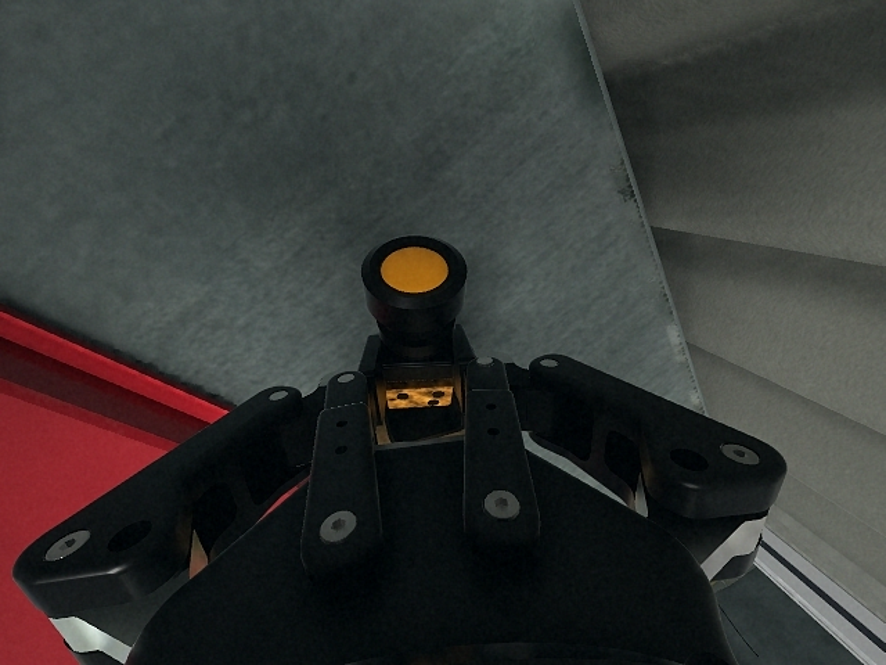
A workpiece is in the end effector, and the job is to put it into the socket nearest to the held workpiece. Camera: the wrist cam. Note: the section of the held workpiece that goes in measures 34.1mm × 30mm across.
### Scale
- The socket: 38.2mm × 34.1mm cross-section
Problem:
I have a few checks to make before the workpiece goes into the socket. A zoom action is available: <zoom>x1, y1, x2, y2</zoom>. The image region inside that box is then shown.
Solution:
<zoom>220, 170, 560, 510</zoom>
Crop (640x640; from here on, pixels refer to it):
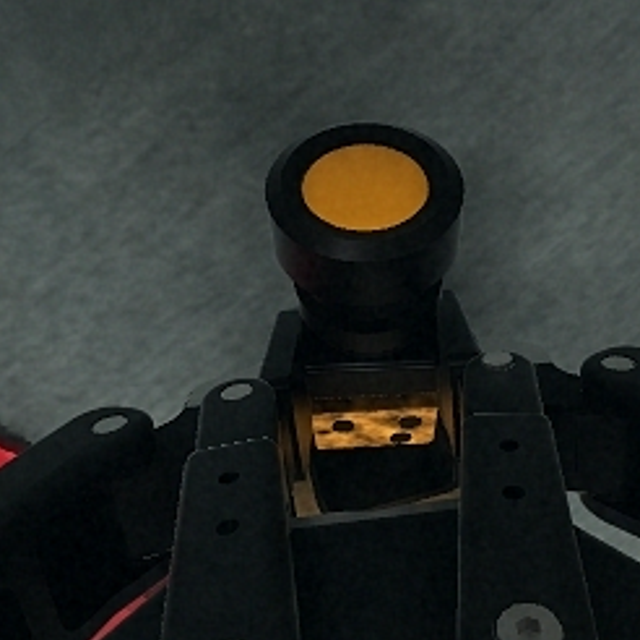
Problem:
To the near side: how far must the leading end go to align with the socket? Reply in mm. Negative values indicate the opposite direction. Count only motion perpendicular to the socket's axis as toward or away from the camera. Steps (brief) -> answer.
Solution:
Leading end at (372, 386), socket at (376, 439)
Gap along the axis ≈ 14.9 mm
Pushed straight in, it lands at (375, 423)
Its miss has a component of 15.8 px to the far side
Scale that way ≈ 3.02 px/mm
Offset = 15.8 / 3.02 = 5.2 mm
Answer: 5.2
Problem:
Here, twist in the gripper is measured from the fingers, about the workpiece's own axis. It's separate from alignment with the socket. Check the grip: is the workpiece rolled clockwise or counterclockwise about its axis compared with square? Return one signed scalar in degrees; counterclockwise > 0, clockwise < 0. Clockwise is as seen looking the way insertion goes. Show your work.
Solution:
Across its leading end, its midline runs from (317, 389) to (427, 383)
Square in the fingers, that would run from (317, 391) to (427, 381)
So it's rolled about 2° clockwise
Answer: -2
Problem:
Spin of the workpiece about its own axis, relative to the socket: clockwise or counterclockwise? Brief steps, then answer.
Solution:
Across its leading end, its midline runs from (317, 389) to (427, 383)
Matched to the socket, that would run from (318, 400) to (424, 372)
So it's rolled about 13° clockwise
Answer: clockwise
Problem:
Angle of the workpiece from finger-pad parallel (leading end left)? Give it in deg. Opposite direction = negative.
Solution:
3
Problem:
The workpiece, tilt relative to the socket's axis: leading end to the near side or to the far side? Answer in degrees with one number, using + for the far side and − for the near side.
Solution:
13
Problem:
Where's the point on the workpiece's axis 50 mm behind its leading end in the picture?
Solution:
(368, 259)
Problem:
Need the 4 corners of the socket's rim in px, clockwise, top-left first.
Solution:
(298, 401), (415, 373), (462, 481), (327, 520)
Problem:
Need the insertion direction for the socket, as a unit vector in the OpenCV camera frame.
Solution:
[0.00, 0.75, 0.66]
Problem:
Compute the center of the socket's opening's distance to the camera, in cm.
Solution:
17.6 cm
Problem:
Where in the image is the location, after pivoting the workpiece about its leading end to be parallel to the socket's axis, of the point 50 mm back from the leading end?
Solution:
(361, 221)
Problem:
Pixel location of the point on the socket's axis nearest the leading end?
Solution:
(373, 402)
